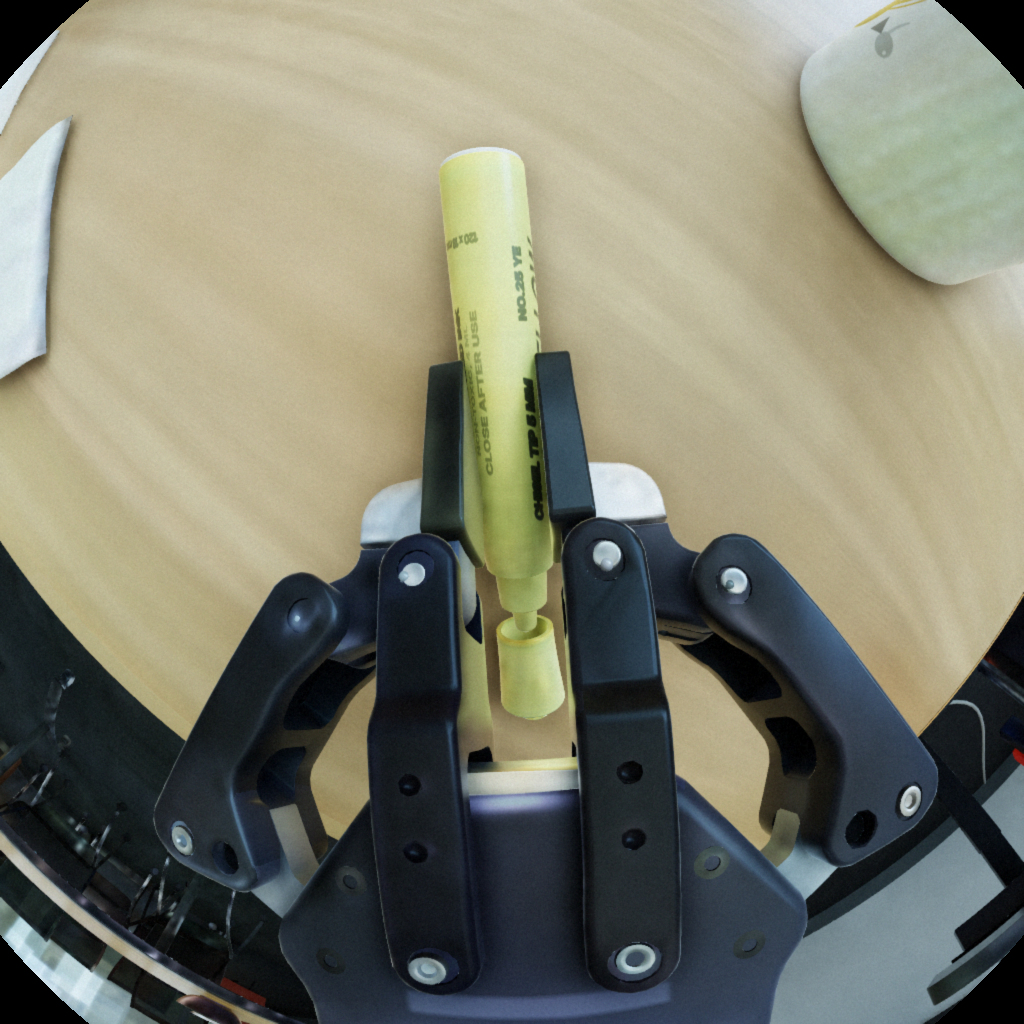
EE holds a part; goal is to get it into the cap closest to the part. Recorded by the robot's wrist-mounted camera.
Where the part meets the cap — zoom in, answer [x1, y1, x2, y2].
[410, 510, 590, 690]
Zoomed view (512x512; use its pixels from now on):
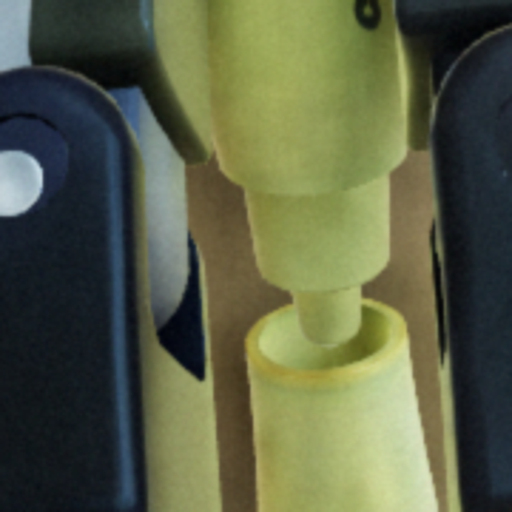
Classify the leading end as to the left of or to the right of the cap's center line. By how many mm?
0 mm
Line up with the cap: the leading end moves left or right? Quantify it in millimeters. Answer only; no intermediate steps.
0 mm
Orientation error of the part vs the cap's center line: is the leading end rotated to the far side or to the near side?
Far side
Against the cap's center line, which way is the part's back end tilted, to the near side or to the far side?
Near side
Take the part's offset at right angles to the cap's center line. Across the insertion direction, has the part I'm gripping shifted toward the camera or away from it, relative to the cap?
It has shifted toward the camera.
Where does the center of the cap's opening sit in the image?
[325, 334]
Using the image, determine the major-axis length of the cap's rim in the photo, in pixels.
132
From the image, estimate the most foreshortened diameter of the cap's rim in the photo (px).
66
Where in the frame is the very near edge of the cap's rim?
[329, 369]
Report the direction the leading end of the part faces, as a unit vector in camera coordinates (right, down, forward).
[0.09, 0.95, 0.31]
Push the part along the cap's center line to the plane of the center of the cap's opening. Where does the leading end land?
[334, 372]
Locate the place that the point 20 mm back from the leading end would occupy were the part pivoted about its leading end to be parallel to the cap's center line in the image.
[306, 140]
